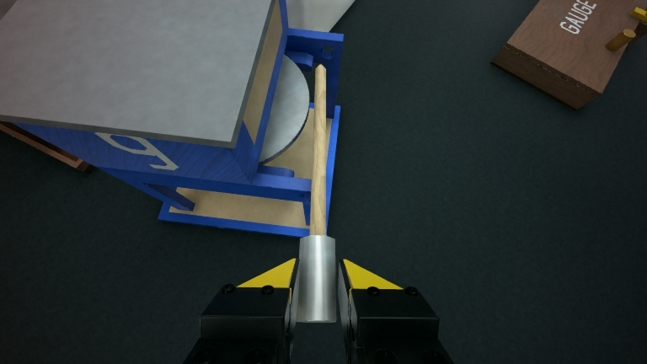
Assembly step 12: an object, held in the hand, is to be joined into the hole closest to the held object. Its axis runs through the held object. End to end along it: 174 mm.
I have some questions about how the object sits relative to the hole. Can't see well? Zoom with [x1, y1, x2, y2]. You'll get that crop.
[270, 30, 370, 130]
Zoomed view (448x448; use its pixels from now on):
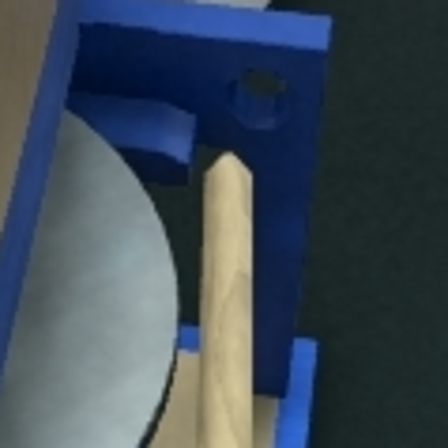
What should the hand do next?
Swing the object's tail end 5 deg left and 11 deg farther from the camera, pivoting on its leading end. Shift the object 0.39 cm right and 0.28 cm closer to the camera. Then push it straight in.
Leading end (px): [229, 161]
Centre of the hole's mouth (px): [260, 100]
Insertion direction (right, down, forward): [0.11, -0.93, 0.35]
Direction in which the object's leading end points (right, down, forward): [0.01, -0.86, 0.51]
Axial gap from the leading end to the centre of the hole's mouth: 1.22 cm
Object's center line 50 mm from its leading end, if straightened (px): [191, 405]
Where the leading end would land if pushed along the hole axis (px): [237, 109]
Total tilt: 12 deg
